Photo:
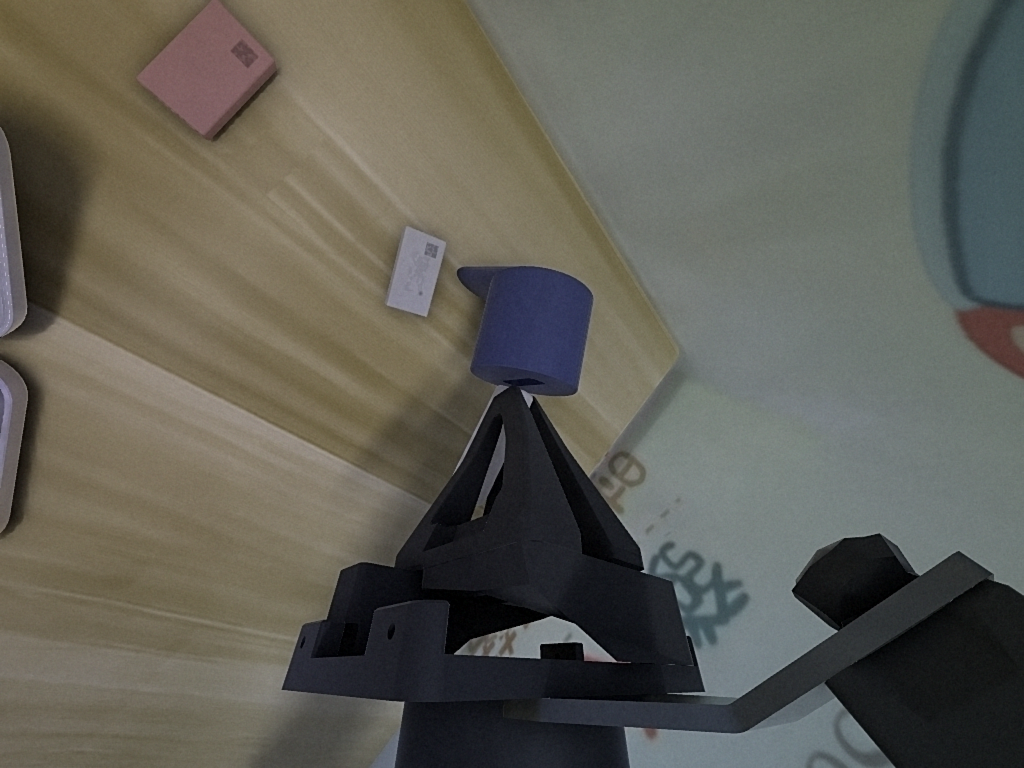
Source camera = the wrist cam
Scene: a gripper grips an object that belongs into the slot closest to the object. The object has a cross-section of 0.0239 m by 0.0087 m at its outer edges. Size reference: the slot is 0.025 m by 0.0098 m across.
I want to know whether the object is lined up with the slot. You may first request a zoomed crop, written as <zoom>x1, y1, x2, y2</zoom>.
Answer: <zoom>460, 330, 570, 440</zoom>
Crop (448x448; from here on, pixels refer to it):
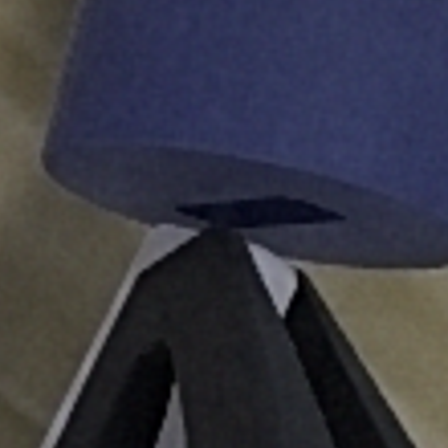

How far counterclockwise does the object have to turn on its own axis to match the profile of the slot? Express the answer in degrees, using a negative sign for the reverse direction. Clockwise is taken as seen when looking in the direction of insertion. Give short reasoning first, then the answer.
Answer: Across its leading end, its midline runs from (200, 226) to (252, 258)
Matched to the slot, that would run from (199, 226) to (252, 258)
So it's rolled about 1° clockwise
Answer: 1

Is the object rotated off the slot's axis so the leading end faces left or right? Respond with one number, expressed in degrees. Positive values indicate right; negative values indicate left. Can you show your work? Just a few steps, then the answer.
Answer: Leading end at (226, 242)
10 mm back along its center line: (188, 321)
If it were straight, that would be at (208, 328)
The difference has a component of 21.1 px left
At about 8.85 px/mm, that's 21.1 / 8.85 = 2.4 mm
Its back end leans asin(2.4 / 10) = 14° that way, so its leading end points right
Answer: 14

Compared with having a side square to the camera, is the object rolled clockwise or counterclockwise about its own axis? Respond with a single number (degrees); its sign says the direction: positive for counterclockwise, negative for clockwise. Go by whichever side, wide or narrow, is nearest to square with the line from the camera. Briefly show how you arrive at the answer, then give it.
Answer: Across its leading end, its midline runs from (200, 226) to (252, 258)
Square to the camera, that would run from (194, 227) to (258, 258)
So it's rolled about 32° clockwise
Answer: -32

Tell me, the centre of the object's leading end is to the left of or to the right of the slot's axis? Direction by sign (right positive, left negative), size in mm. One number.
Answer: -2.7

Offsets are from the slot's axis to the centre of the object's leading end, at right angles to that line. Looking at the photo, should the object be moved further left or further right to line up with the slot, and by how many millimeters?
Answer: Further right, 2.7 mm

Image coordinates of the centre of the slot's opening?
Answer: (256, 213)

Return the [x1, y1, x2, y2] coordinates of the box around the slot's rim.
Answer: [165, 195, 356, 229]

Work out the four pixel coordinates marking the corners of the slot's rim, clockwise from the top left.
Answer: (165, 207), (288, 195), (356, 220), (228, 229)

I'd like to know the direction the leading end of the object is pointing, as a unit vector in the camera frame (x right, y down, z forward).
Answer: [0.43, -0.89, 0.15]

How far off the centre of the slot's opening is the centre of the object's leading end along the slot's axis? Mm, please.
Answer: 4.8 mm

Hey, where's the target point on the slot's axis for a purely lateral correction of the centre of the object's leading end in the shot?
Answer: (248, 253)

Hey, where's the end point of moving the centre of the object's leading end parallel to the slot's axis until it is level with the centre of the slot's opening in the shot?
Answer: (235, 202)

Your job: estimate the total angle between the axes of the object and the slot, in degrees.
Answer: 14
